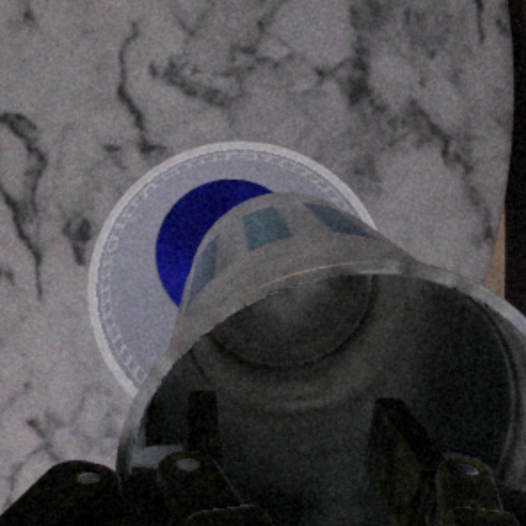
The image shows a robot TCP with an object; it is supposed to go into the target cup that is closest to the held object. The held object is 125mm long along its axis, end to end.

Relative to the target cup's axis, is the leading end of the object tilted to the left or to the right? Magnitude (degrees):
left, 2 degrees
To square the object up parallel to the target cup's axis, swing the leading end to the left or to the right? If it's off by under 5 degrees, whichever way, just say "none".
none
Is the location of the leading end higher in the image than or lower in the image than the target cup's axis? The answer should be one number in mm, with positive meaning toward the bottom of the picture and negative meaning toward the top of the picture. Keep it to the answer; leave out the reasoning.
-8
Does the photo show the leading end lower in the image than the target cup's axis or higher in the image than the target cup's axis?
higher
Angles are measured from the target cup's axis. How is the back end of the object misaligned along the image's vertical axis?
Tilted down
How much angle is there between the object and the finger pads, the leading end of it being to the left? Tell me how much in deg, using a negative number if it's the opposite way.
-1
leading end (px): (284, 281)
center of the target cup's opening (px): (240, 296)
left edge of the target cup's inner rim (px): (93, 295)
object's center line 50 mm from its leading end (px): (305, 340)
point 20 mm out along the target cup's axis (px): (243, 307)
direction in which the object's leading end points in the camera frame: [0.02, -0.49, 0.87]
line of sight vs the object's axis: 22 degrees
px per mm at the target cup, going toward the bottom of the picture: 2.6
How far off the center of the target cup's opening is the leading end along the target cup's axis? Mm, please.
Unclear from nearly end-on: roughly 0 to 22 mm. A side view would settle it.
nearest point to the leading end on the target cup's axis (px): (242, 301)
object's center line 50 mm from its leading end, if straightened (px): (302, 309)
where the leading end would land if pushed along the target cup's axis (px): (281, 277)
